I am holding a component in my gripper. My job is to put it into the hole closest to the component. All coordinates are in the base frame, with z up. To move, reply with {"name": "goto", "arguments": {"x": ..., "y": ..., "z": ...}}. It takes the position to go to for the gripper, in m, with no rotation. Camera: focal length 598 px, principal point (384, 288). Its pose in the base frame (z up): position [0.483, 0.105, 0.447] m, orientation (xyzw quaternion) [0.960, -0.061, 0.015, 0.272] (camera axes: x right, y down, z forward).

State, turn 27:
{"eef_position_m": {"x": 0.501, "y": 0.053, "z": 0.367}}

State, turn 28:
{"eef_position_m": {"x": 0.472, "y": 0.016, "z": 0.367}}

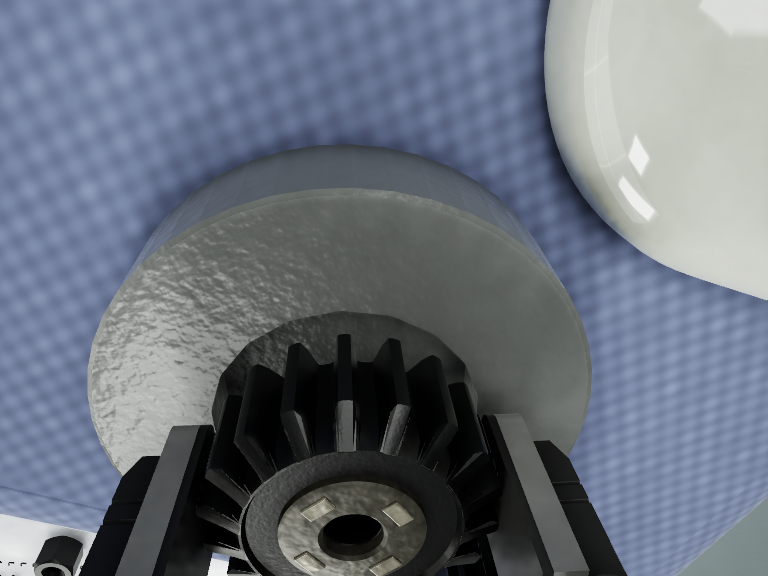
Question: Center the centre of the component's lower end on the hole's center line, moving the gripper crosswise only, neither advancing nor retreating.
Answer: {"name": "goto", "arguments": {"x": 0.471, "y": 0.016, "z": 0.367}}
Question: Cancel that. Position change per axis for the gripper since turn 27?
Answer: {"x": -0.029, "y": -0.037, "z": 0.000}
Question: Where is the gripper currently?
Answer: {"x": 0.472, "y": 0.016, "z": 0.367}
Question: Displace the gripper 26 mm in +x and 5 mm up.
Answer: {"name": "goto", "arguments": {"x": 0.498, "y": 0.016, "z": 0.372}}
